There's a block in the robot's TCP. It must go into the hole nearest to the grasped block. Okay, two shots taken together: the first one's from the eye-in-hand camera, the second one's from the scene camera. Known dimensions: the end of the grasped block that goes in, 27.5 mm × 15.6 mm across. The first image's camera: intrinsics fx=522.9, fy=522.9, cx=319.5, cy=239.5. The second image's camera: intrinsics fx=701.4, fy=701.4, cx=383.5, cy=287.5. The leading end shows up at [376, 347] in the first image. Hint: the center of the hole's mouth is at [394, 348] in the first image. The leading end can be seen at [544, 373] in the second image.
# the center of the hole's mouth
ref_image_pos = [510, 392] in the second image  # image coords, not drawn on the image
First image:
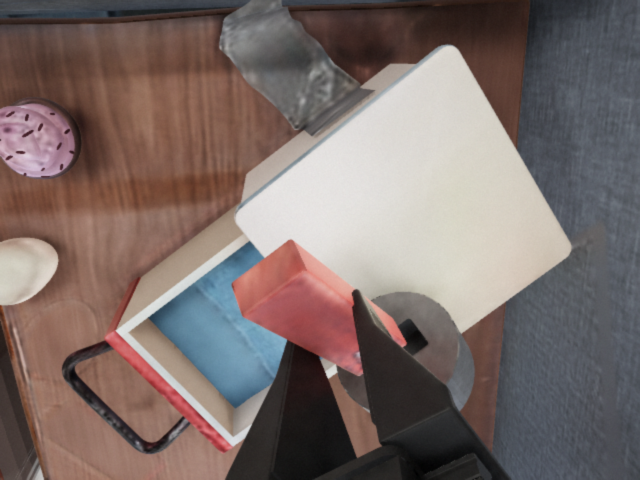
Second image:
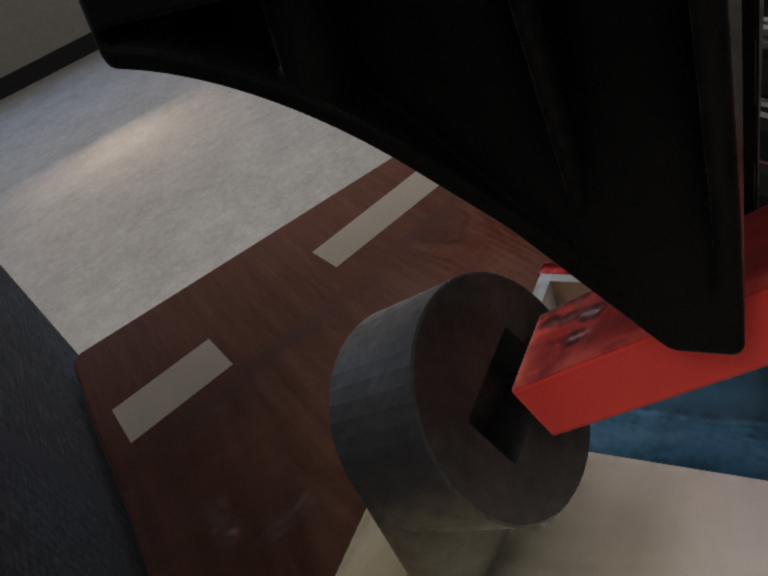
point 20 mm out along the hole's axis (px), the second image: [580, 375]

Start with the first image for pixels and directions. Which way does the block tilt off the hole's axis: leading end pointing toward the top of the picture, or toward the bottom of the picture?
up

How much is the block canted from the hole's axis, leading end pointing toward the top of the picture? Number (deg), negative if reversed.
5
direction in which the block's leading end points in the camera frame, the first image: [0.51, 0.43, 0.75]
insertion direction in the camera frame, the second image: [-0.61, 0.29, 0.74]
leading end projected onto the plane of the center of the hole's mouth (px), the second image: [524, 378]
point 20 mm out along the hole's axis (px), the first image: [379, 331]

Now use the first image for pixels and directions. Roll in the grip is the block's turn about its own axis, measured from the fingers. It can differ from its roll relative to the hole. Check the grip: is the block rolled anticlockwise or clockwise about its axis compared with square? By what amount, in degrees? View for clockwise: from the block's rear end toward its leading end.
anticlockwise, 6°
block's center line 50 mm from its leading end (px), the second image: [754, 287]

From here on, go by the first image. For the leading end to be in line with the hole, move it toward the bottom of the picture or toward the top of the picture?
up

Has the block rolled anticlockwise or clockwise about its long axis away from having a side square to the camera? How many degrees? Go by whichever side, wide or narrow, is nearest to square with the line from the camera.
clockwise, 27°

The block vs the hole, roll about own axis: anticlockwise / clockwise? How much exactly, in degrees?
clockwise, 6°

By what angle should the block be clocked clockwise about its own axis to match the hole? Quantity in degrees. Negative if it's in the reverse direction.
-6
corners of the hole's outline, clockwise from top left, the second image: [505, 325], [548, 368], [515, 465], [467, 421]
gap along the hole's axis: 6 mm
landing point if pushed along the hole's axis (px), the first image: [380, 352]

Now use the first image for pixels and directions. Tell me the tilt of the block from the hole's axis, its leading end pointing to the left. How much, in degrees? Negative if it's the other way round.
-5

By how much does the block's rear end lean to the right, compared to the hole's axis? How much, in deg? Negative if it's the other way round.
-5
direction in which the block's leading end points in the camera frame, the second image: [-0.62, 0.40, 0.67]
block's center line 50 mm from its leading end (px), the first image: [320, 312]

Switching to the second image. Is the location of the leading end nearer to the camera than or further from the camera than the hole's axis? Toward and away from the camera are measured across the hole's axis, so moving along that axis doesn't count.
further

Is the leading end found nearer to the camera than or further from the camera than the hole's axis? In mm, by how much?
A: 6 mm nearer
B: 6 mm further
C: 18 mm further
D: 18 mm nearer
B

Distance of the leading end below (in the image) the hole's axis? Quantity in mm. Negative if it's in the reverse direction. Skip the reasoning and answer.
-2
